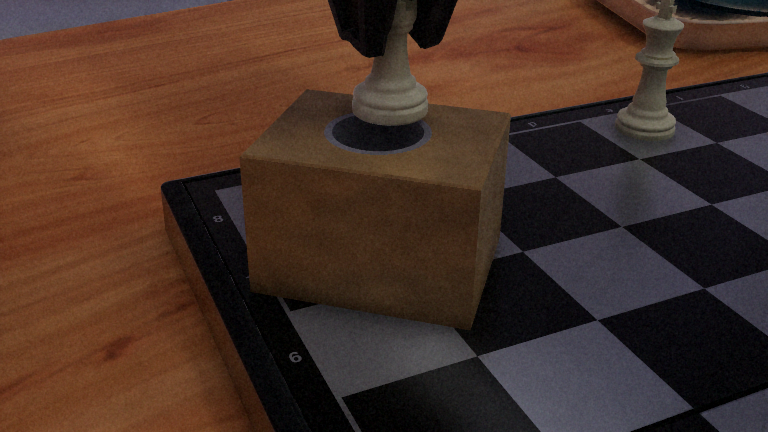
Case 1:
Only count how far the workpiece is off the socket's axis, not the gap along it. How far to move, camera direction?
6.1 mm toward the camera.

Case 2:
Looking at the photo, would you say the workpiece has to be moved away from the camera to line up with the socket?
No

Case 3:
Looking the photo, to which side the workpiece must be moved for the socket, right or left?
Left

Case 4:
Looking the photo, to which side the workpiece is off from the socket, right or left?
Right

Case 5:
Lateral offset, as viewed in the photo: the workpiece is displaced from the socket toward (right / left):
Right
